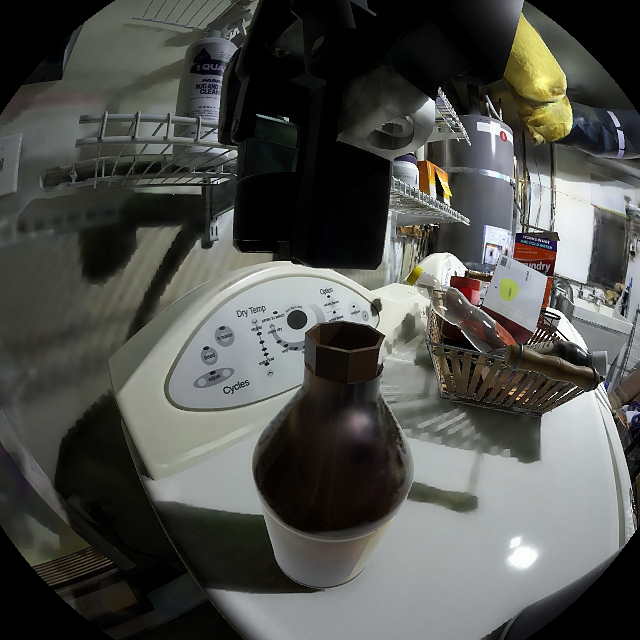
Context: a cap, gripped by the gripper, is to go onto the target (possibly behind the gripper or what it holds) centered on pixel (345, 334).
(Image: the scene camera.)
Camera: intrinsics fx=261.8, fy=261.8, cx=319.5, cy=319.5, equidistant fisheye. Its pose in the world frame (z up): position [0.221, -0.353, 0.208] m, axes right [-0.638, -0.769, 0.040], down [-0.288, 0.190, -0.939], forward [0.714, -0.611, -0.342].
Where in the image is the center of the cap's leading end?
(291, 239)
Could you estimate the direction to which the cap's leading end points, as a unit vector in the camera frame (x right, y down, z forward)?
[-0.05, 0.94, 0.34]
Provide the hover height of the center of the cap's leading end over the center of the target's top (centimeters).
2.86 cm
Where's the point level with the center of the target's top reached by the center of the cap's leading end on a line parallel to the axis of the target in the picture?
(290, 337)
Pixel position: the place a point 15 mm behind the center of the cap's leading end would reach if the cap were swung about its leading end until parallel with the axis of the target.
(292, 184)
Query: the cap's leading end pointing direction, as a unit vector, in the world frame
[0.00, 0.01, -1.00]
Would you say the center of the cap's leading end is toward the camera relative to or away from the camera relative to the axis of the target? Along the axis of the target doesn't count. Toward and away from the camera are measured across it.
toward
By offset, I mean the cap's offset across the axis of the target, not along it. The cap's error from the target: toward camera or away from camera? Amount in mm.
Toward camera, 4.4 mm.
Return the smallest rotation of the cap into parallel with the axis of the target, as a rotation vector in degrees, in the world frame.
[-1, 0, 0]
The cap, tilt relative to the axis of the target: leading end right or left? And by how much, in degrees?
left, 0.6°
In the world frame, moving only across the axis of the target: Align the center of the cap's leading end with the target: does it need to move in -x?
yes
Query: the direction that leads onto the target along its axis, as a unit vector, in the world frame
[0.00, 0.00, -1.00]
